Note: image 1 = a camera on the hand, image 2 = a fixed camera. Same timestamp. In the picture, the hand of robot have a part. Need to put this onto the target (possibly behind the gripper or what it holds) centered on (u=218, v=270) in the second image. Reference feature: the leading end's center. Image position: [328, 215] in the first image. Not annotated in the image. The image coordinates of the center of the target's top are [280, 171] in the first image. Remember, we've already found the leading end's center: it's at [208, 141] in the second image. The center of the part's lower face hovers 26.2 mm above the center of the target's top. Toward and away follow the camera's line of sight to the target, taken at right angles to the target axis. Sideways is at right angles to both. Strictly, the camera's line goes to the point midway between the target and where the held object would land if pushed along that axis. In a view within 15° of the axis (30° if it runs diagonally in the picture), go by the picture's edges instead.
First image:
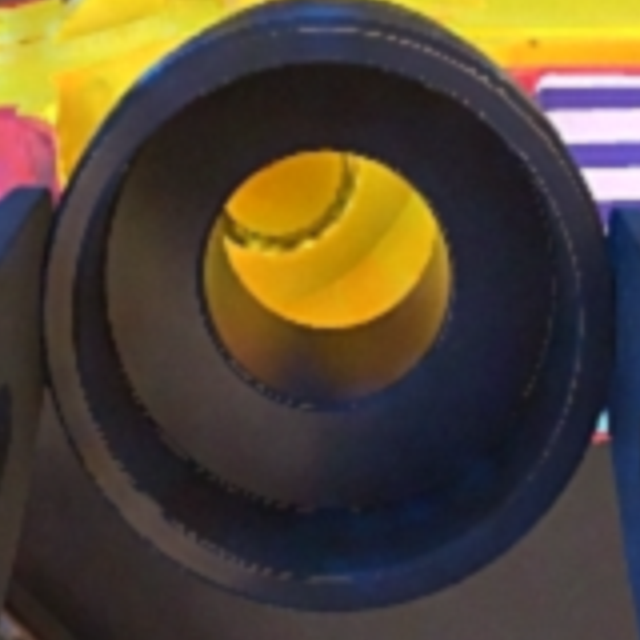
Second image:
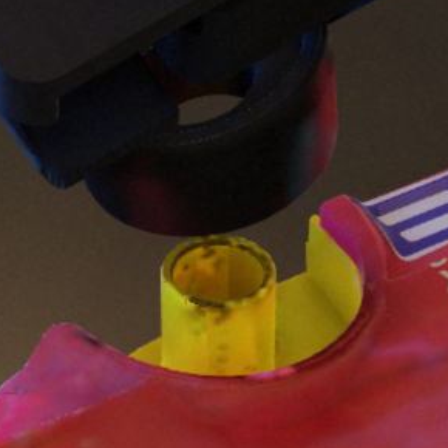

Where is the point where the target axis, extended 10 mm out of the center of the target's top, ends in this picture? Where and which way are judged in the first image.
[295, 197]
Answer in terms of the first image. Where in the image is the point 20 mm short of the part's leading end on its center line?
[326, 300]
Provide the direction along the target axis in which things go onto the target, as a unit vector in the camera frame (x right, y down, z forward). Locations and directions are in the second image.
[0.05, 0.76, 0.65]
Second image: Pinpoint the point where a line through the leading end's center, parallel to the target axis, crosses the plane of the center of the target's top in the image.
[208, 259]
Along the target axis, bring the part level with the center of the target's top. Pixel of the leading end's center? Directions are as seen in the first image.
[281, 143]
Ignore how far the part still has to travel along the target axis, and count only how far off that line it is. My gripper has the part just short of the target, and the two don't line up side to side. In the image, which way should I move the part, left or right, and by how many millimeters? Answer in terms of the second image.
Right, 1.7 mm
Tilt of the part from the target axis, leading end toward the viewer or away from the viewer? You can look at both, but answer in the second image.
away
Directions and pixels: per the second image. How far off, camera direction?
2.8 mm too far from the camera.
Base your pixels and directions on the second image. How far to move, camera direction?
2.8 mm toward the camera.
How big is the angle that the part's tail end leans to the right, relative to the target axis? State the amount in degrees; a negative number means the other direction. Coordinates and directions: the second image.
-10.4
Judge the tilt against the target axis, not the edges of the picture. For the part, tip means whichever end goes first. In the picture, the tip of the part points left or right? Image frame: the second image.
right
